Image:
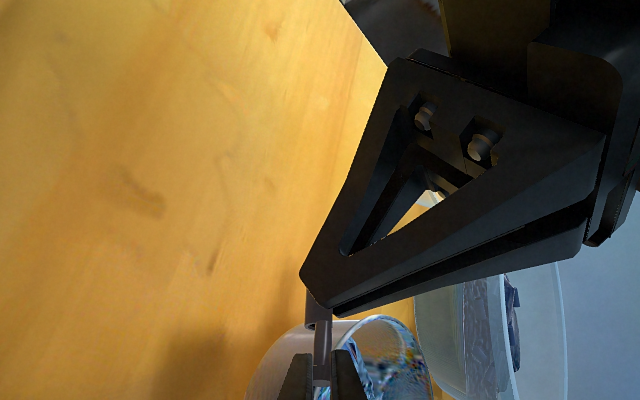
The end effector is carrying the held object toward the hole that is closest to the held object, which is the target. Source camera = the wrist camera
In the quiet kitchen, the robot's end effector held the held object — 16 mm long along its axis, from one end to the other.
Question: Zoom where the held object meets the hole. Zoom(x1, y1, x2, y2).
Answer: zoom(250, 260, 390, 400)
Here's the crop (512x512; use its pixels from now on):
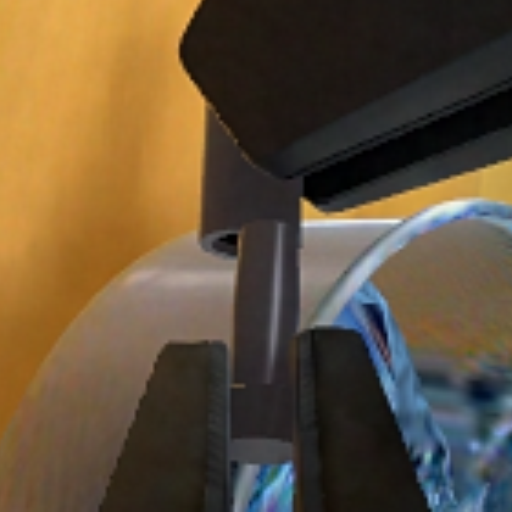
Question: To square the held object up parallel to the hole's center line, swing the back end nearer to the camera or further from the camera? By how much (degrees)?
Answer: 5° further
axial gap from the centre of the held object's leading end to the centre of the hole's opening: 0.9 mm
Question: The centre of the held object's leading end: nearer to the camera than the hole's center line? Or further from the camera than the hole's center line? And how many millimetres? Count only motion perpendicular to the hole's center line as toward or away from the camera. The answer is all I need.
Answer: 6.1 mm nearer
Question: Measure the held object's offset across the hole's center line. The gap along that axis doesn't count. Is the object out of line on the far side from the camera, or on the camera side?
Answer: On the camera side, 6.1 mm.
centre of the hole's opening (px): (250, 244)
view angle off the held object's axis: 67°
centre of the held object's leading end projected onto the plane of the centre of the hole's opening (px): (269, 220)
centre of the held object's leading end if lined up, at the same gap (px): (249, 256)
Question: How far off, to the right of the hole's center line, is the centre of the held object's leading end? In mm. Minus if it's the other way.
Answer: 1.5
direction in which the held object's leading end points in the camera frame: [0.05, -0.74, 0.67]
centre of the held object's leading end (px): (269, 232)
